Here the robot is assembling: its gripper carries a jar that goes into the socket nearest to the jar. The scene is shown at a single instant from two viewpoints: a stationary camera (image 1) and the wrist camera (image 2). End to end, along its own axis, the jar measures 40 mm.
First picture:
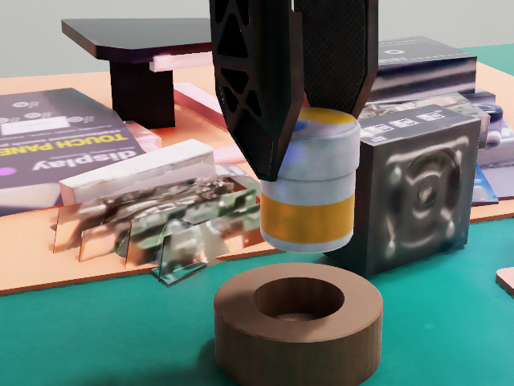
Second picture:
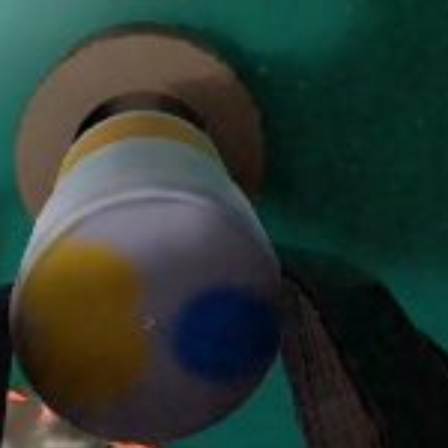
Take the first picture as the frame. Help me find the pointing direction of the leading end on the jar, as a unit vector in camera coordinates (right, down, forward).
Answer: [0.00, 0.93, 0.37]
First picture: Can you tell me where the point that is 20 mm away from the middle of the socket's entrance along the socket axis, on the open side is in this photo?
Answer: [298, 245]
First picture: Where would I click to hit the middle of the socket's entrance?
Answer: [298, 298]
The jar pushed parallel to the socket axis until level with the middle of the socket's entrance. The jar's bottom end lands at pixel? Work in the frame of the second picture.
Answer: [141, 143]
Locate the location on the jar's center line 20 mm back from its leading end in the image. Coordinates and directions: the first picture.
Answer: [308, 178]
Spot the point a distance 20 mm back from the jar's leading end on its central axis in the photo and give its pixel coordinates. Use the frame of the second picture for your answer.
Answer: [143, 242]
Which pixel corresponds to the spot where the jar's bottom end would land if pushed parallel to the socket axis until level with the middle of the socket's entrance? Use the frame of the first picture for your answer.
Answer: [306, 301]
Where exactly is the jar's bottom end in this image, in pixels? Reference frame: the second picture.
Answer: [142, 189]
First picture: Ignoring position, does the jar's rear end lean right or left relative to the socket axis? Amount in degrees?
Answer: 1° right
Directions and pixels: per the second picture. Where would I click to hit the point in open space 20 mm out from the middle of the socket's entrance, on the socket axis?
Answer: [142, 196]
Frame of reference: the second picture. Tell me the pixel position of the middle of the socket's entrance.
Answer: [141, 158]
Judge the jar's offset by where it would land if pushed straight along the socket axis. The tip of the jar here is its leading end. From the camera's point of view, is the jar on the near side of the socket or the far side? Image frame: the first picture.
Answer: The near side.
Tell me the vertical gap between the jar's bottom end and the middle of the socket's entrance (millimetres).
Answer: 25.0
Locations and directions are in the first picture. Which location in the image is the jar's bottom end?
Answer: [306, 234]
